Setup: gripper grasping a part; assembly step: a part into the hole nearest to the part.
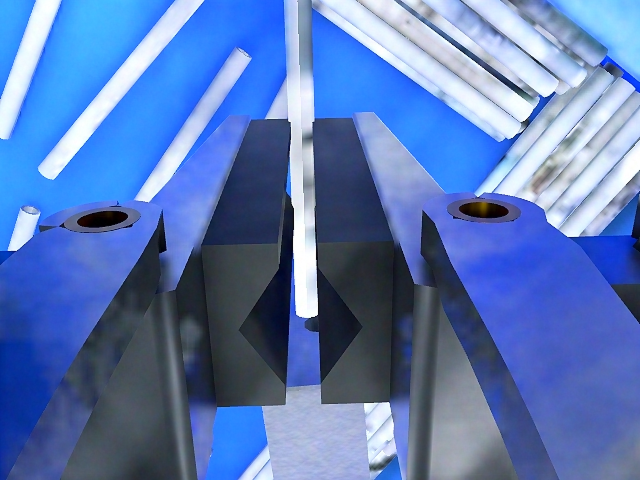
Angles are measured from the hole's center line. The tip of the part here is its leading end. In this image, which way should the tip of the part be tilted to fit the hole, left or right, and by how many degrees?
Right, 4 degrees

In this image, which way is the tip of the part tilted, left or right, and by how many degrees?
Left, 4 degrees

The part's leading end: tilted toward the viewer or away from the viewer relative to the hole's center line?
Toward

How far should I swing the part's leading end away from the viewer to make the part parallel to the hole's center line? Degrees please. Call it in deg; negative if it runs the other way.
2

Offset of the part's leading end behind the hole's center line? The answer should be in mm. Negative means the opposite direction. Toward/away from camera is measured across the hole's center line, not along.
-0.3

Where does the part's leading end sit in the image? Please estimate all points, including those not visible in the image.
(307, 312)

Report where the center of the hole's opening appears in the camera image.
(321, 323)

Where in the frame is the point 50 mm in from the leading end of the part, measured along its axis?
(298, 63)

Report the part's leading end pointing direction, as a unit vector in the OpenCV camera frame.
[0.02, 0.93, 0.37]

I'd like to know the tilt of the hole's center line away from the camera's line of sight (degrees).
59°

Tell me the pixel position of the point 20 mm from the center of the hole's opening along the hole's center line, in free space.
(311, 236)

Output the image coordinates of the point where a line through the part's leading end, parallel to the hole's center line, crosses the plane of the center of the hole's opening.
(309, 325)
